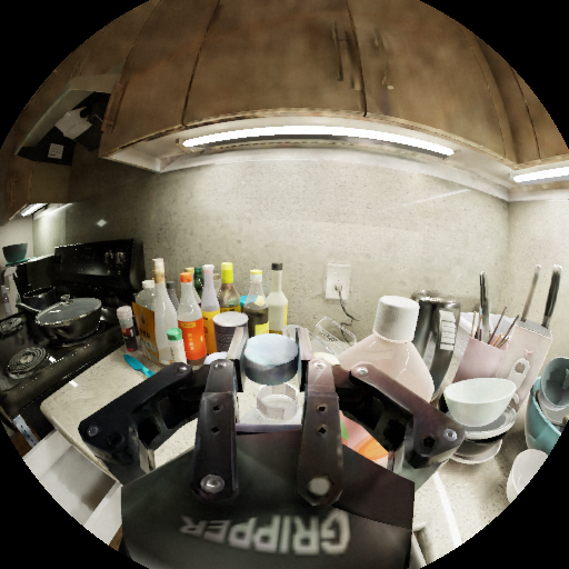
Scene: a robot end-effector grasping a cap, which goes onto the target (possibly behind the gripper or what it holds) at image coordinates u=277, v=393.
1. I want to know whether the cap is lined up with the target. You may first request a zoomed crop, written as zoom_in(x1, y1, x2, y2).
zoom_in(210, 320, 330, 440)
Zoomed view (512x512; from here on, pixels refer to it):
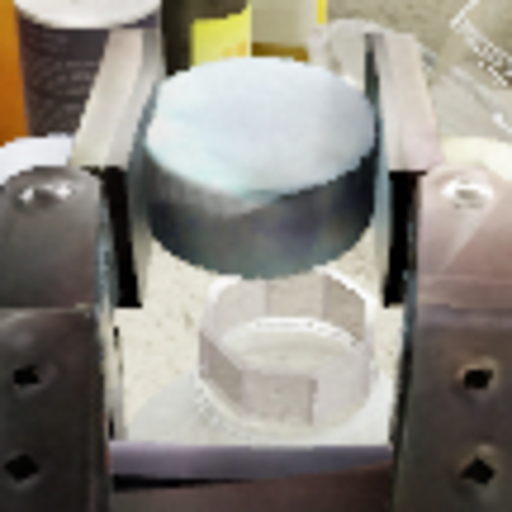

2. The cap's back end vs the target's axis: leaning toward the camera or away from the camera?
toward

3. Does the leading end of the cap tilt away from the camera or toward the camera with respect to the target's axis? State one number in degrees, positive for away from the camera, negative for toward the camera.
4.8

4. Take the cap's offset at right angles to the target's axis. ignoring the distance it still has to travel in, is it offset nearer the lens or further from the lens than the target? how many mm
further from the lens, 2.1 mm

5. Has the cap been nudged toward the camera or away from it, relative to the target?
Away from it
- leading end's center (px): (257, 200)
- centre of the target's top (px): (289, 315)
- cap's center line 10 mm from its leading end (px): (257, 143)
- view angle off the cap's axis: 49.9°
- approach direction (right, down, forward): [-0.04, 0.97, 0.23]
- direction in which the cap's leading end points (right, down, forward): [-0.03, 0.95, 0.31]
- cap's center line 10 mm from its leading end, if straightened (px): (257, 140)
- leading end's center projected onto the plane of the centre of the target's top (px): (256, 305)
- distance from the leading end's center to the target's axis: 5.3 mm
